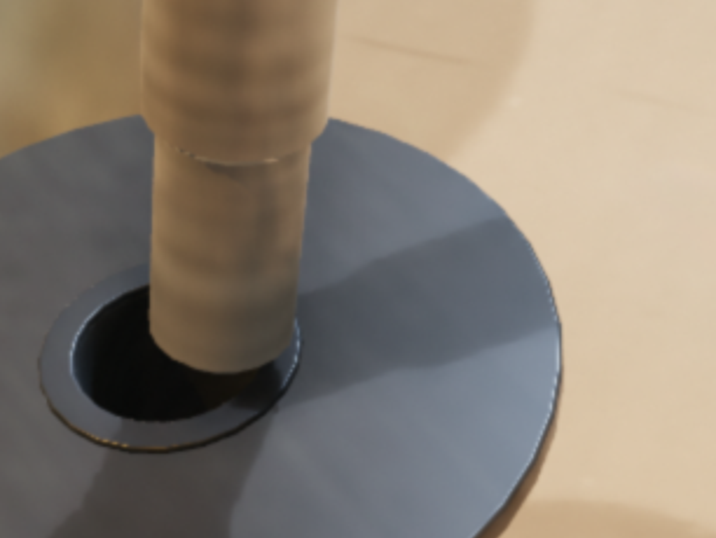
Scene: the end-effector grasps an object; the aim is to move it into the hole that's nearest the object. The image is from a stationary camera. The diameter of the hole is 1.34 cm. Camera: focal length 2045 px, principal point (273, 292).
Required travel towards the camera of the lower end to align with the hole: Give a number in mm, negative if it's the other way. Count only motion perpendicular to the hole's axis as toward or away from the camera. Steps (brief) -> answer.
Lower end at (220, 335), hole at (169, 348)
Gap along the axis ≈ 3.1 mm
Pushed straight in, it lands at (226, 366)
Its miss has a component of 28.4 px nearer to the camera
Scale that way ≈ 10.11 px/mm
Offset = 28.4 / 10.11 = 2.8 mm
Answer: -2.8
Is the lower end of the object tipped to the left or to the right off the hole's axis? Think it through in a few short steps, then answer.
Lower end at (220, 335)
20 mm back along its center line: (235, 93)
If it were straight, that would be at (179, 111)
The difference has a component of 58.9 px to the right
At about 16.0 px/mm, that's 58.9 / 16.0 = 3.7 mm
Its top leans asin(3.7 / 20) = 11° that way, so its lower end points to the left
Answer: Left
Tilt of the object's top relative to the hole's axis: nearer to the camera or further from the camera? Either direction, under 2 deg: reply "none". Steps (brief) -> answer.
If it were straight, the object would be seen about 45° from end-on
It's seen about 49° from end-on
Its top leans 49 - 45 = 4° further from the camera, so its lower end points nearer to the camera
Answer: Further
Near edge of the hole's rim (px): (182, 418)
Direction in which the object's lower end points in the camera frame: [-0.06, 0.77, 0.63]
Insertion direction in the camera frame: [0.11, 0.71, 0.70]
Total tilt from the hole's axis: 11 deg
